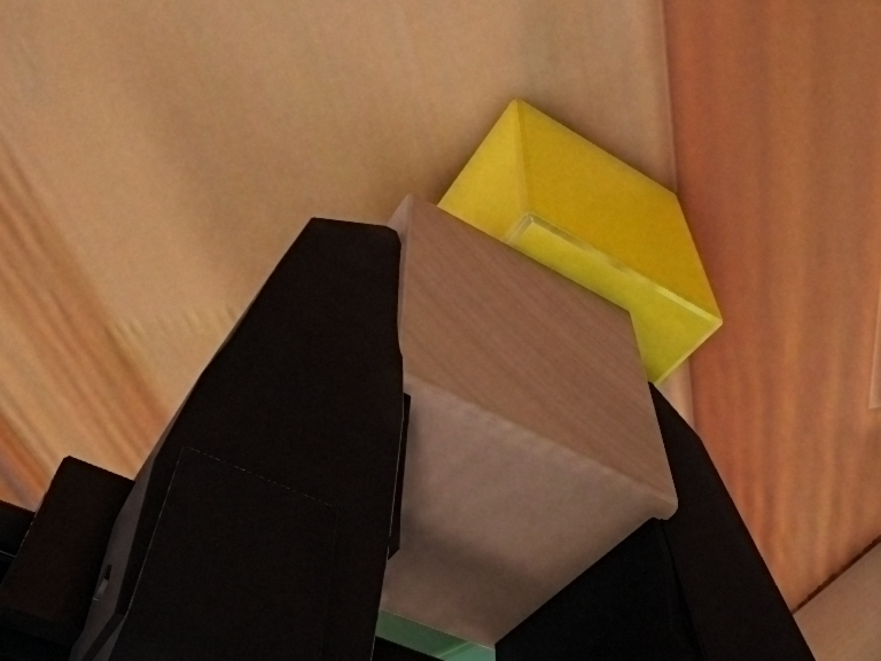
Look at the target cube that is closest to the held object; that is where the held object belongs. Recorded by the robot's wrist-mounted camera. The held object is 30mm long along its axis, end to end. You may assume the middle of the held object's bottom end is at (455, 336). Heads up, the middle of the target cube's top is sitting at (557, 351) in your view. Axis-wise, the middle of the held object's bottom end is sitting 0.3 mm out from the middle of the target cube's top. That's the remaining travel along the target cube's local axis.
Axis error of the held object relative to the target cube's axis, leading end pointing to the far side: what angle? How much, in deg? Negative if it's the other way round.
1
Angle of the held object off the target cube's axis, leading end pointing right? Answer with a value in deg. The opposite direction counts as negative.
0
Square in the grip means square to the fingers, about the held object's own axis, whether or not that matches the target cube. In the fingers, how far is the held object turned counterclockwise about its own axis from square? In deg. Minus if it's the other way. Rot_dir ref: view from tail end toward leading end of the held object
1
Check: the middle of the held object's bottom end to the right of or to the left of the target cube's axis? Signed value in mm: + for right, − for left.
-12.1
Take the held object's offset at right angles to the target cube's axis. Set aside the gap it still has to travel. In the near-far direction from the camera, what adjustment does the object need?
Move it farther from the camera.
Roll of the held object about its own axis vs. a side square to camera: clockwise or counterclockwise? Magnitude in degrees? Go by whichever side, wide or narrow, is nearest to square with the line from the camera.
Clockwise, 32°
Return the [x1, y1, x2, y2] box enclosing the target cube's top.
[394, 209, 730, 462]
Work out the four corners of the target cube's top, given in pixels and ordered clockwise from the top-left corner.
(527, 209), (730, 324), (580, 462), (394, 376)
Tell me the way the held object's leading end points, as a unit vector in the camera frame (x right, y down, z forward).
[0.02, -0.62, 0.78]
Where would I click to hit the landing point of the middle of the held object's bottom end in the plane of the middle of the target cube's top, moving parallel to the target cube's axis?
(455, 334)
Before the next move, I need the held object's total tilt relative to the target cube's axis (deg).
1°
